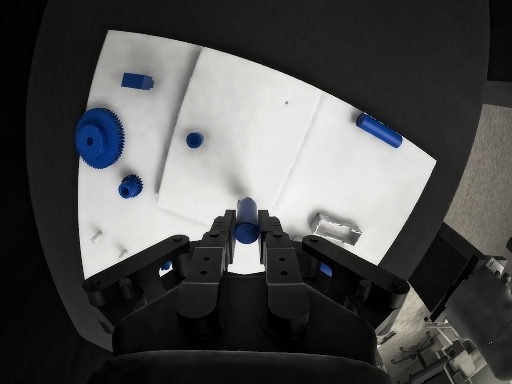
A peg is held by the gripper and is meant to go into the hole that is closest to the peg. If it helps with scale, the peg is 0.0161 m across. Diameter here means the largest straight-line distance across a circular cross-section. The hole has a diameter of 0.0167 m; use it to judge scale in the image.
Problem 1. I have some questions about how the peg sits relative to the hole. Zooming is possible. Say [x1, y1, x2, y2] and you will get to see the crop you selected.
[200, 180, 300, 280]
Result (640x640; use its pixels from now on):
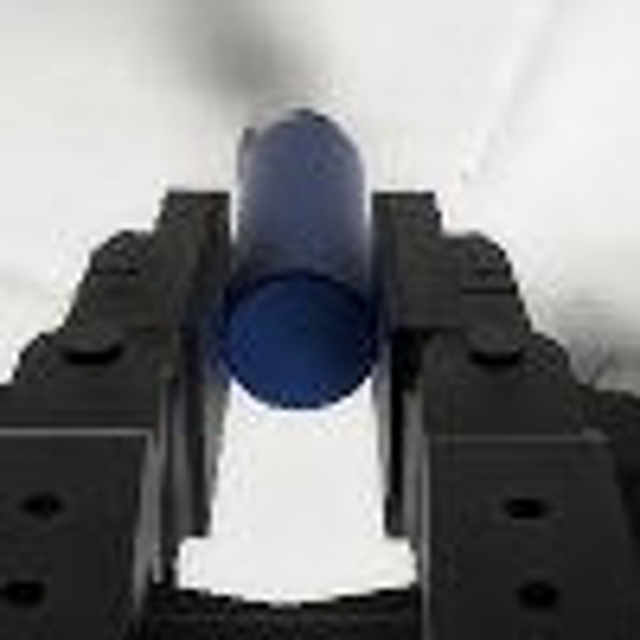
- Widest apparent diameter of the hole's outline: 119 px
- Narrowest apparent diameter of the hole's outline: 107 px
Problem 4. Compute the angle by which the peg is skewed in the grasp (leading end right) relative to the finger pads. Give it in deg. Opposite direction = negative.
-0.2
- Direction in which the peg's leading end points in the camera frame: [-0.03, -0.29, 0.96]
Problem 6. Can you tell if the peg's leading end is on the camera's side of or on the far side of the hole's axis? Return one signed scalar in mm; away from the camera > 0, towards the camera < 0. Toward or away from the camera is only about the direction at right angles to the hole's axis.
-4
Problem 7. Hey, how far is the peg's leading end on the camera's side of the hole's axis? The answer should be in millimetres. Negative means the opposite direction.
4
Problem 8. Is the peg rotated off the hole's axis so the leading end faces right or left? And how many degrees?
0.4 degrees left
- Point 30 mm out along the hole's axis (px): (287, 266)
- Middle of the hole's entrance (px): (294, 163)
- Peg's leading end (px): (303, 174)
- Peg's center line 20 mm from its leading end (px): (302, 233)
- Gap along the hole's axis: 13 mm
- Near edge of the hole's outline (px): (297, 108)
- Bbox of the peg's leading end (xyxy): [243, 116, 364, 229]
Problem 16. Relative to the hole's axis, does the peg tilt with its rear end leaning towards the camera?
Yes
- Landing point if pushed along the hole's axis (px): (305, 135)
